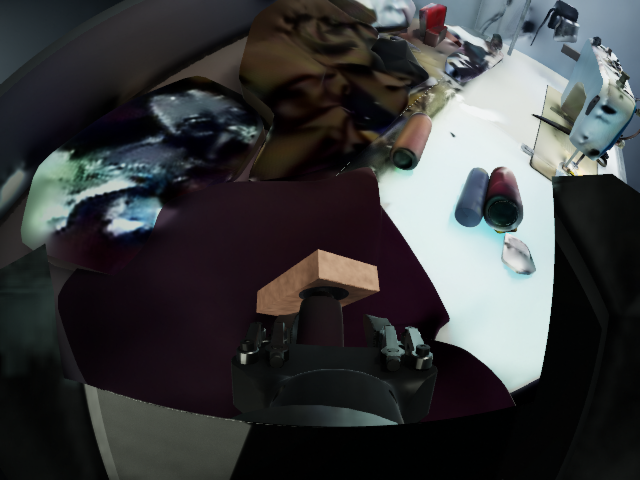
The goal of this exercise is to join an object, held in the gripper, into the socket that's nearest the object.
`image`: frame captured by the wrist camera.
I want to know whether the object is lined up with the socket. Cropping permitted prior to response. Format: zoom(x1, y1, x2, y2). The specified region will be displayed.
zoom(260, 260, 360, 360)
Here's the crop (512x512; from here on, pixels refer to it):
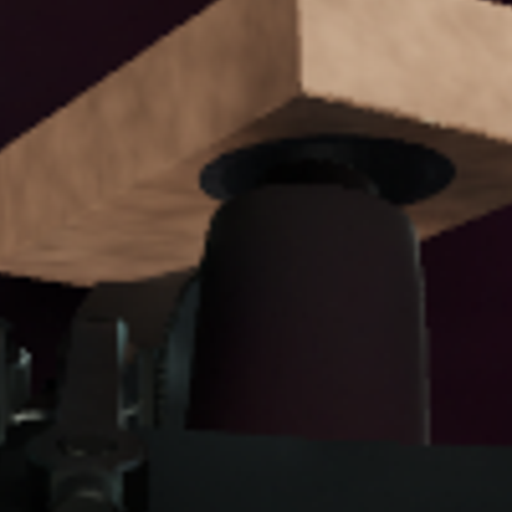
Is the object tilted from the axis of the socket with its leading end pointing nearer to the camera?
no
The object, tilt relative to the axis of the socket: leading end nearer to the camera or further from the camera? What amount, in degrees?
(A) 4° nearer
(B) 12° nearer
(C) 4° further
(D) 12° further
D
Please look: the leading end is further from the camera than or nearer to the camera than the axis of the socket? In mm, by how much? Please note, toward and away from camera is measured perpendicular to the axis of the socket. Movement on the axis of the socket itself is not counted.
Unclear from this view: probably between 11.0 mm nearer and 0.0 mm. I'd look again from closer, or from another side.
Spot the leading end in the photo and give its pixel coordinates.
(315, 185)
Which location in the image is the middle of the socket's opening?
(326, 179)
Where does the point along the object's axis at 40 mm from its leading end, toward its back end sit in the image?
(303, 424)
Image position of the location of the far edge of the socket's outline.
(327, 211)
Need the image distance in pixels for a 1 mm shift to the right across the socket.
6.2
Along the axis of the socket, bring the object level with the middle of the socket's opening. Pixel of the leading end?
(315, 167)
